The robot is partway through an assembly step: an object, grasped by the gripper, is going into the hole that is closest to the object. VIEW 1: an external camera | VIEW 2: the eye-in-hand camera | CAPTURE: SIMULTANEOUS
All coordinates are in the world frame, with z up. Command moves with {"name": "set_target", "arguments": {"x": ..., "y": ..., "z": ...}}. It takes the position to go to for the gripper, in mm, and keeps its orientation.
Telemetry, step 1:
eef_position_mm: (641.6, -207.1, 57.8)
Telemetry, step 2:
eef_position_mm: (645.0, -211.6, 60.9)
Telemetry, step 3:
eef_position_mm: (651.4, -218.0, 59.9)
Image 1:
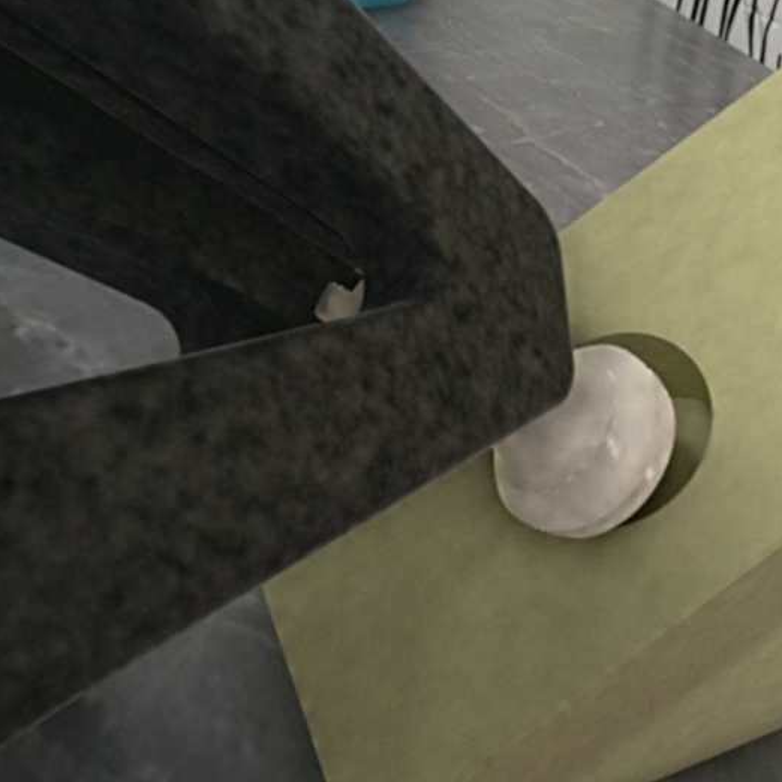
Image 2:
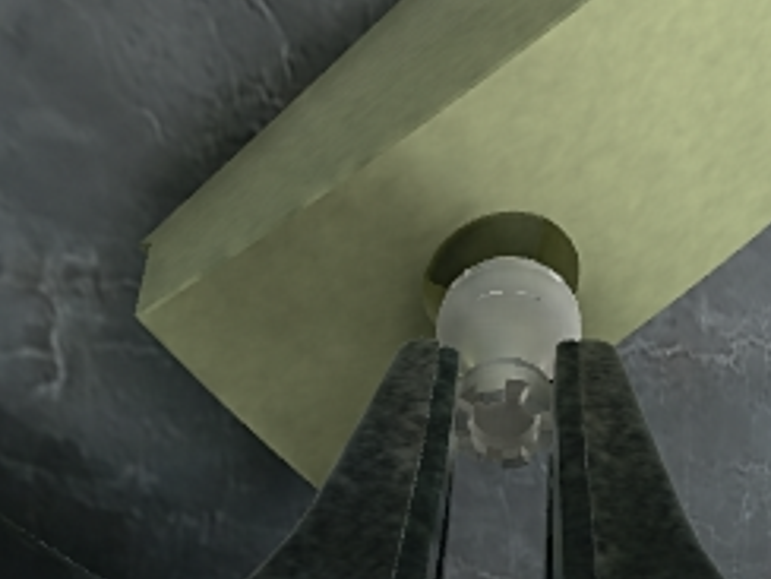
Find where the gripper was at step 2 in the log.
(645.0, -211.6, 60.9)
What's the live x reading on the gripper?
651.4 mm
